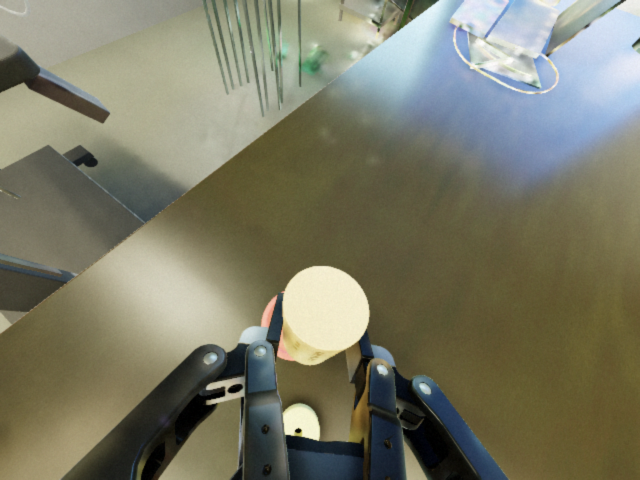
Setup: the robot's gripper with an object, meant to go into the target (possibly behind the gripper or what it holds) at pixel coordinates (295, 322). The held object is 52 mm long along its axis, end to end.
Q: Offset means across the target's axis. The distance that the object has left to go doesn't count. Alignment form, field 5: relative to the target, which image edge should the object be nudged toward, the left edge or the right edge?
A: Left edge
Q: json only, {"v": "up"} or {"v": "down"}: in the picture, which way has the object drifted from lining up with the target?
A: {"v": "down"}
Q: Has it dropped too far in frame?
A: Yes
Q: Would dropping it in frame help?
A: No
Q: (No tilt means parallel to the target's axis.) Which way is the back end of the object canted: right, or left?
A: It's canted right.
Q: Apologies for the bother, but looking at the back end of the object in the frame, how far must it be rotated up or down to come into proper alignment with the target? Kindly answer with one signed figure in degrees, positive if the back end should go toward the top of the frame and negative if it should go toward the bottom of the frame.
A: -17.5°
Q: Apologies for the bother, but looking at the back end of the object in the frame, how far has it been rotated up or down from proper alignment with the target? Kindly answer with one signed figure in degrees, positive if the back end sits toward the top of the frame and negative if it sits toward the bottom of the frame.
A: +17.5°
